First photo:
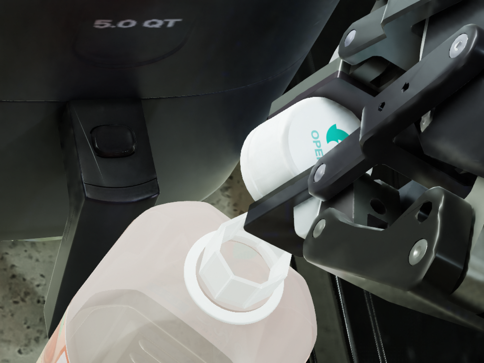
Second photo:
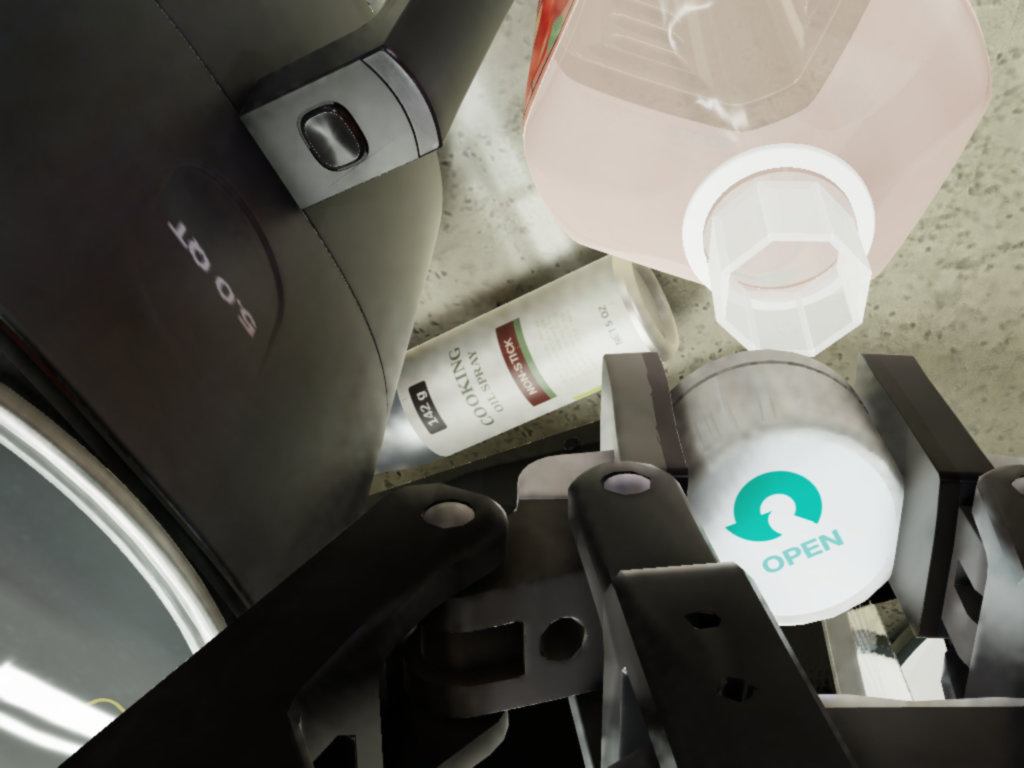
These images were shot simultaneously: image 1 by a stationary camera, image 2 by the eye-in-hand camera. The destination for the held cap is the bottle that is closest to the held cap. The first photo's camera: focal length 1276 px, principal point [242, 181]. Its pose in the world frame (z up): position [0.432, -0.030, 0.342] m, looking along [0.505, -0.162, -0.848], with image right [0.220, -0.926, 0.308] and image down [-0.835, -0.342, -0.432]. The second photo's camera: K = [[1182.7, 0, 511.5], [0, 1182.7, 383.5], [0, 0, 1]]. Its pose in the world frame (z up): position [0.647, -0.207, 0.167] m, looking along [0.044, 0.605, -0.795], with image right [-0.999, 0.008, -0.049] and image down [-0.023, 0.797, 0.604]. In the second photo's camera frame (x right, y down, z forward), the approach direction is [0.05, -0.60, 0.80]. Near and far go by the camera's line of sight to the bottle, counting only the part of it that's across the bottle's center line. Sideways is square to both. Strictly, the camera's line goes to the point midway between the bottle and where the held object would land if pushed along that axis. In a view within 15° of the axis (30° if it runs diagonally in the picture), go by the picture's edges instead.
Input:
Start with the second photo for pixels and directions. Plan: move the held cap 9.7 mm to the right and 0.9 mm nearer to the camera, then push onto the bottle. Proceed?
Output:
Not yet. Swing the held cap's back end 4° to the left and 12° further from the camera, pivoting on its leading end. Then make that move, and slide it straight on.

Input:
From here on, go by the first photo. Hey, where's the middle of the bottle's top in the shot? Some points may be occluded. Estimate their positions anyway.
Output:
[254, 249]

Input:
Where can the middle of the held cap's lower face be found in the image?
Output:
[287, 171]

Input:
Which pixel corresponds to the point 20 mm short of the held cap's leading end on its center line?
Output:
[325, 146]

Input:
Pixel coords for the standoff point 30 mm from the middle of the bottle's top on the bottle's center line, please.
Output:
[287, 208]

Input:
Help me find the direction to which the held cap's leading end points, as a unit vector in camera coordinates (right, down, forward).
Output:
[-0.50, 0.33, 0.80]

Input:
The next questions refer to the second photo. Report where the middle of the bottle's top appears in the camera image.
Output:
[792, 297]

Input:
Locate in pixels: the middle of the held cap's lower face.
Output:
[757, 452]

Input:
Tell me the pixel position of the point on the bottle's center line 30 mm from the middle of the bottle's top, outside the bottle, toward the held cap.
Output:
[822, 414]

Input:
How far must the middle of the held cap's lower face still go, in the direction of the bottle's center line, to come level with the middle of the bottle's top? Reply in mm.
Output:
34.1 mm

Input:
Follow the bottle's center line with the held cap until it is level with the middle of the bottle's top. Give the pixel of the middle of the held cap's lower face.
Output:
[733, 315]

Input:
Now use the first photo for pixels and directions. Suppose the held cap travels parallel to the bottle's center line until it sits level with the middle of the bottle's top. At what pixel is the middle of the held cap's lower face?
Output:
[249, 220]

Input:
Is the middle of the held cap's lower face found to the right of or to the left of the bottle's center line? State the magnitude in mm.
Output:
Left, 6.7 mm
